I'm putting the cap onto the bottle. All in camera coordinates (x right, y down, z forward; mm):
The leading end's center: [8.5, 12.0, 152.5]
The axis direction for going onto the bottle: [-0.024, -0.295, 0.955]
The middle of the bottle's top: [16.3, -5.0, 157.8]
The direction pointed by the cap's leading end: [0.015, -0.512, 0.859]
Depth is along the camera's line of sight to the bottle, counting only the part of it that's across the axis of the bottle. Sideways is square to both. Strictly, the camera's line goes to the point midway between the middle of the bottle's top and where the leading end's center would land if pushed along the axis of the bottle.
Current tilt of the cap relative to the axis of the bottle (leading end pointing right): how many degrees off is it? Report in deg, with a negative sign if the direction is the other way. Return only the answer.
+6

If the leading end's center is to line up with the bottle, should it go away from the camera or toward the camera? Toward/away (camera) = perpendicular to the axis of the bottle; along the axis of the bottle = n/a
Toward

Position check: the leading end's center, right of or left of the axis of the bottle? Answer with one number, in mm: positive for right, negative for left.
-12

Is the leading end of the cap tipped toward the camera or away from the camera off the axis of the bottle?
Toward
